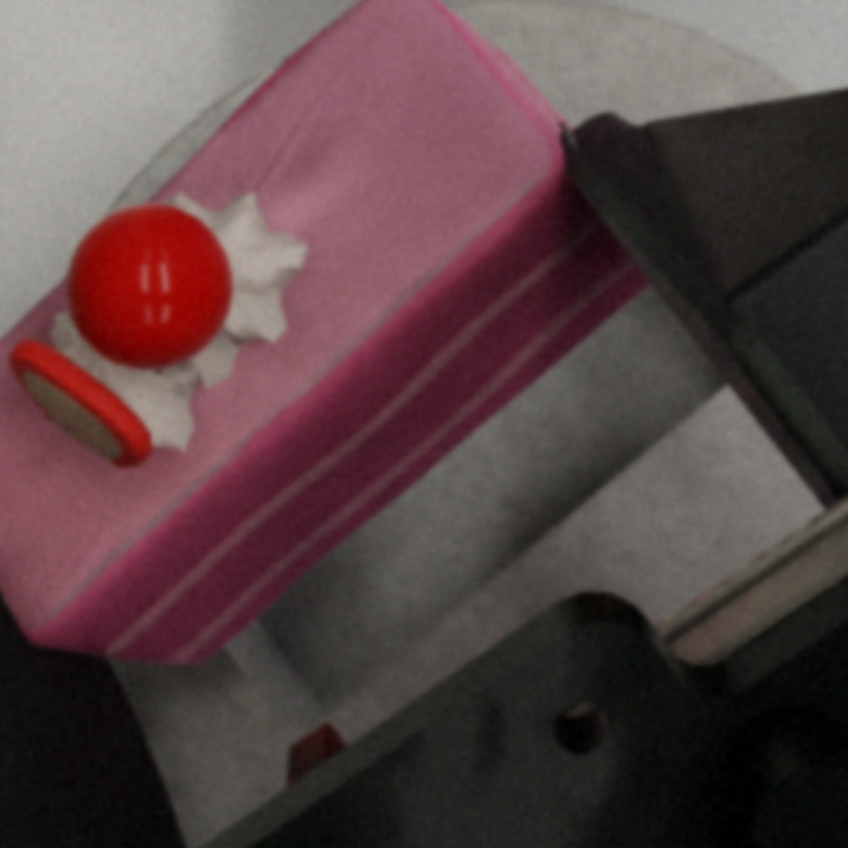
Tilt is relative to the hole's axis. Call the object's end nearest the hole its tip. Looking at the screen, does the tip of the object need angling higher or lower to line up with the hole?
Lower
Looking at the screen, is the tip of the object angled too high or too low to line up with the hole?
Too high
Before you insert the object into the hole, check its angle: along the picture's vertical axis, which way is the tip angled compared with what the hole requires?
Up
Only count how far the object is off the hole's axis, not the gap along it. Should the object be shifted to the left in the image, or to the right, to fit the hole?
It should be shifted to the right.
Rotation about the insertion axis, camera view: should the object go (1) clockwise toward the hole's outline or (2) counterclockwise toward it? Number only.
2
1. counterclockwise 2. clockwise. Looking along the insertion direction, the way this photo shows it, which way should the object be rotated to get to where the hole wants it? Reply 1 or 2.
1
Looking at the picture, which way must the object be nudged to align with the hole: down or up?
Down
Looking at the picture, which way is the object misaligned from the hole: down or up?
Up
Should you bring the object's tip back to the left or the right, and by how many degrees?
The left, 4°
